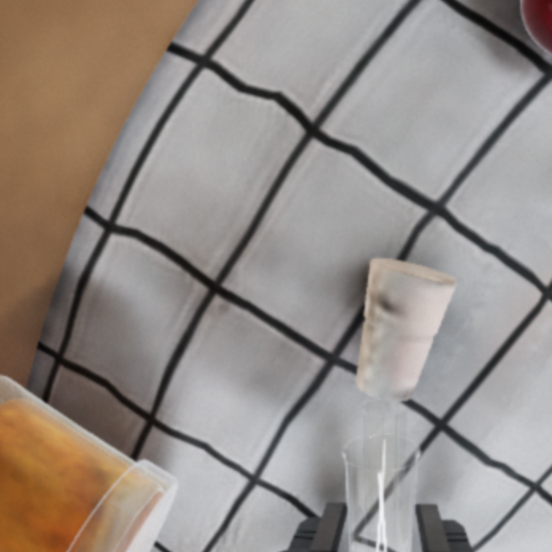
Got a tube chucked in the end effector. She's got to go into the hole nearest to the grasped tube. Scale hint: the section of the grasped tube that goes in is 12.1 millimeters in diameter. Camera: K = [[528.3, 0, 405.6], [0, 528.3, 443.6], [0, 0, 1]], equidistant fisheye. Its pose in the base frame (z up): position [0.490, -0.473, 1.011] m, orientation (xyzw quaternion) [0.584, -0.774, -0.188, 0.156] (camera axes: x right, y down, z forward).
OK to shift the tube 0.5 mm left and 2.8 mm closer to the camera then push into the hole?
No. That move goes the wrong way. Swing the tube's tail end 13° left, pivoting on its leading end. Shift the tube 0.5 mm left and 2.8 mm farther from the camera. Then guide it straight in.

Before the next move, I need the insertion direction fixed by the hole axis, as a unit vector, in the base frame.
[0.87, -0.49, -0.02]

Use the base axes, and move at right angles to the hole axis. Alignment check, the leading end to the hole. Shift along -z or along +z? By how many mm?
2.8 mm -z

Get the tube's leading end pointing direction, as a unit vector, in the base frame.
[0.96, -0.29, -0.02]
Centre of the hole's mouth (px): (383, 389)
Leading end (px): (381, 407)
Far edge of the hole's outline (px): (385, 380)
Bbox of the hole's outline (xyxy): [358, 379, 408, 400]
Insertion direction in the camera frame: [0.24, -0.87, -0.44]
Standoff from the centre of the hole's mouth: 3.7 mm
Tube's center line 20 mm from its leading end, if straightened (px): (365, 473)
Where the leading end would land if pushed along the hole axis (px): (384, 393)
